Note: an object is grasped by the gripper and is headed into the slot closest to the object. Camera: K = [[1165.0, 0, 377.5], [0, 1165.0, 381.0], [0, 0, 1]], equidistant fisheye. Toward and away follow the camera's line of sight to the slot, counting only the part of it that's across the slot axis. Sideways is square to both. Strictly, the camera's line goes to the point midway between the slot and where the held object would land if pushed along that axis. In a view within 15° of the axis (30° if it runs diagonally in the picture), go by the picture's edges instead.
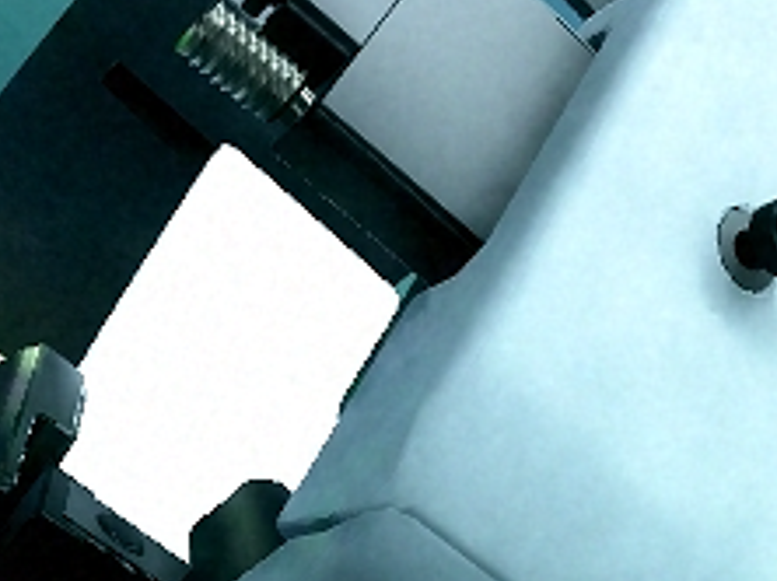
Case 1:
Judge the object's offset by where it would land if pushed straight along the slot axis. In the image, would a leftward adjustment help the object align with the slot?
Yes
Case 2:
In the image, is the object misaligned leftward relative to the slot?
No
